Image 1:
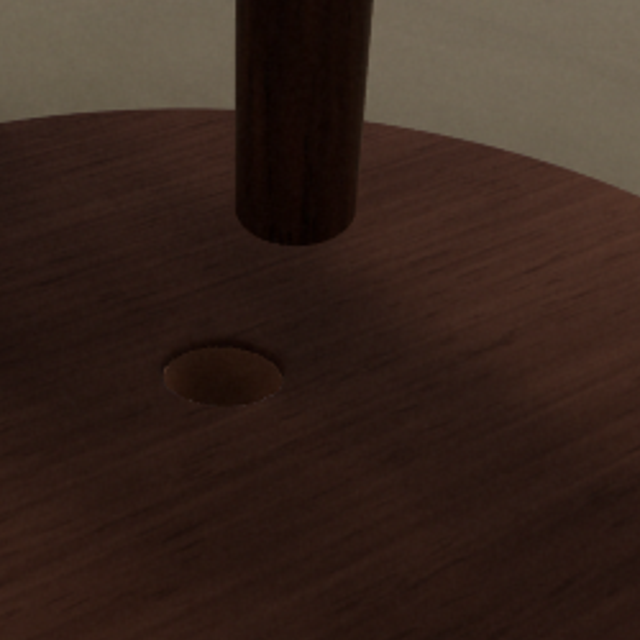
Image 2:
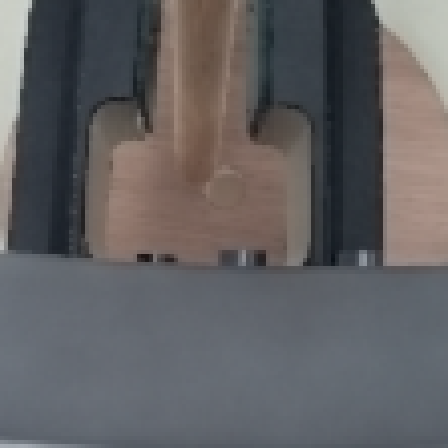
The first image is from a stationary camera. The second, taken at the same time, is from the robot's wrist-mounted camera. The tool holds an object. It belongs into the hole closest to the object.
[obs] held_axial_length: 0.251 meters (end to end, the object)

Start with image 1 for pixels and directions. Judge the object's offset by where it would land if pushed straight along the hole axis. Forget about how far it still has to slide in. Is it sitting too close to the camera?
No
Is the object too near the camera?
No
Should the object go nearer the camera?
Yes
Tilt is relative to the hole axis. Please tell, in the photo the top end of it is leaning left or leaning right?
left
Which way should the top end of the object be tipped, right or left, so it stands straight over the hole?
It should be tipped right.
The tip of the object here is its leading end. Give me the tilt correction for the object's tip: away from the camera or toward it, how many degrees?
Toward the camera, 10°
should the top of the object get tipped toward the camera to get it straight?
no
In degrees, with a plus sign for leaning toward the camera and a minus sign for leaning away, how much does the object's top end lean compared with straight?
+10°
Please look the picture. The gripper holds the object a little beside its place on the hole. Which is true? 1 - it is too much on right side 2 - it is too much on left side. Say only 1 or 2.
1
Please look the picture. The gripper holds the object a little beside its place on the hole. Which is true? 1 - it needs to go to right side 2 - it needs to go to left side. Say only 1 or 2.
2
